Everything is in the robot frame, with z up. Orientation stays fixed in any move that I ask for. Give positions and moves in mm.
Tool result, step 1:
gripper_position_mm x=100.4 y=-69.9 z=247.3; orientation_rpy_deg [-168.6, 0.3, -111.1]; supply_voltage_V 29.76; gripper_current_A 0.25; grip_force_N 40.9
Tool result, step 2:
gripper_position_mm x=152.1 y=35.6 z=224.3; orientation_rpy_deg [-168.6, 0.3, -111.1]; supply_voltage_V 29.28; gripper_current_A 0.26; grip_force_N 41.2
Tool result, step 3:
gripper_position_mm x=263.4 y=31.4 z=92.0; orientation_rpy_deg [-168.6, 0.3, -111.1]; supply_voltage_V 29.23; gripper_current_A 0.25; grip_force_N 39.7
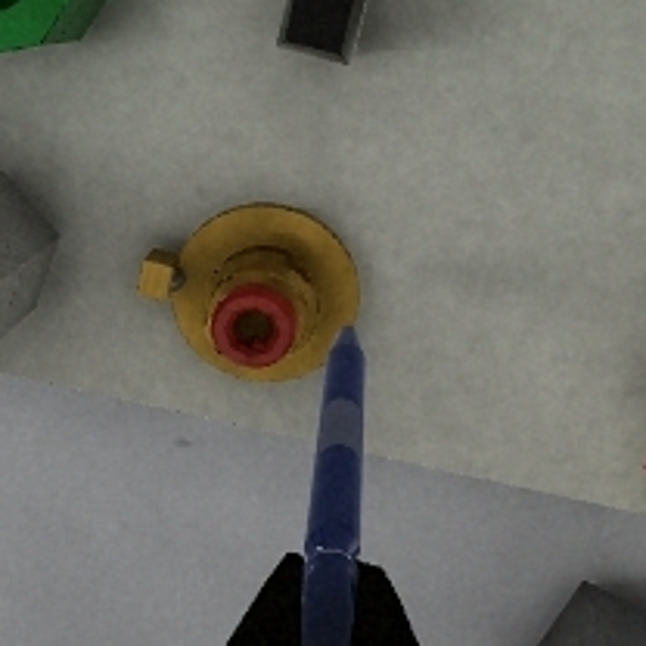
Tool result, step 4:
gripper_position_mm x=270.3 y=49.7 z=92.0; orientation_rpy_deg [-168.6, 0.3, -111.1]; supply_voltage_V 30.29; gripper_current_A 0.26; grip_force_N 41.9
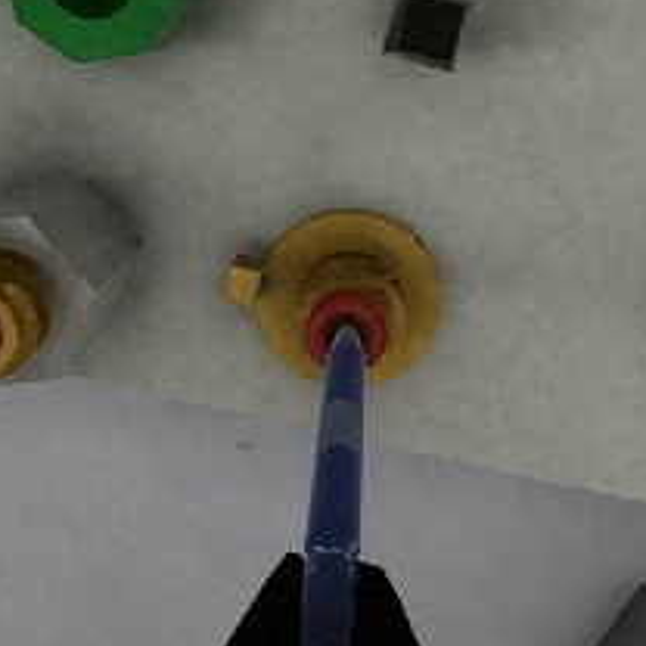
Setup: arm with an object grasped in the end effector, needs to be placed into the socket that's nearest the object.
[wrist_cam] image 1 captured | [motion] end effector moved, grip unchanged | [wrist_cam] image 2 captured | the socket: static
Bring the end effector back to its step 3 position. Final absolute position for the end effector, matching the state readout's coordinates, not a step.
x=263.4 y=31.4 z=92.0
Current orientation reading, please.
[-168.6, 0.3, -111.1]
